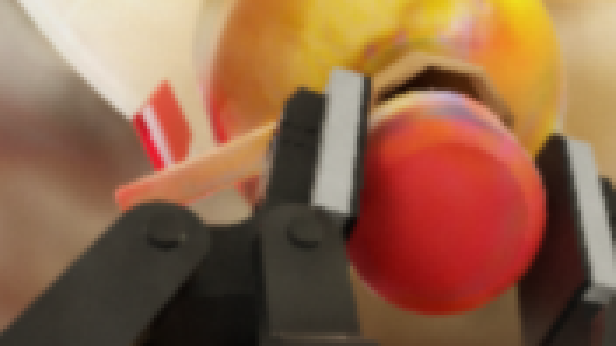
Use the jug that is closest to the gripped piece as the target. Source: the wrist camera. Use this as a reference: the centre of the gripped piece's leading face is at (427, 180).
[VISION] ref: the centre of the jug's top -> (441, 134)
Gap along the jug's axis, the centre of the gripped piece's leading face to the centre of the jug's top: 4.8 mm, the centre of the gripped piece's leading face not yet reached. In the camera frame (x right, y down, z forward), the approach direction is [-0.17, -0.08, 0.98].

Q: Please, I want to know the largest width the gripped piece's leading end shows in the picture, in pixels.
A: 189 px
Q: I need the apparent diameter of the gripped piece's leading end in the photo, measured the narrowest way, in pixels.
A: 176 px
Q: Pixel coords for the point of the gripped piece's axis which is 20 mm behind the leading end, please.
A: (445, 219)
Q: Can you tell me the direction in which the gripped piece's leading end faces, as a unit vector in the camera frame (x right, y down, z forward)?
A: [-0.13, -0.20, 0.97]
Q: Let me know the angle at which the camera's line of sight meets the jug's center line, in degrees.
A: 15°
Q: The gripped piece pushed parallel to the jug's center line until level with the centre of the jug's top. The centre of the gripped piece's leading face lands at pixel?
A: (423, 175)
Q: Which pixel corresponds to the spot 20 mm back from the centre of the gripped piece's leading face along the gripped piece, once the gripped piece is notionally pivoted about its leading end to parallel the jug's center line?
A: (450, 205)
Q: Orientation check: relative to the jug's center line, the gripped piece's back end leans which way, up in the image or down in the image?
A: down
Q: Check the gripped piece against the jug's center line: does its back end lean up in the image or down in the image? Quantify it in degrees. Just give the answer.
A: down, 7°
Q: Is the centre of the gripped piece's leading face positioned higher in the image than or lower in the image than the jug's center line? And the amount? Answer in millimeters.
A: lower, 7.8 mm
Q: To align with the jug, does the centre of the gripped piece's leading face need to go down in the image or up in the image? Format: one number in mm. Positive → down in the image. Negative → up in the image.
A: -7.8
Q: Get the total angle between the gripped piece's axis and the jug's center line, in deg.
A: 7°
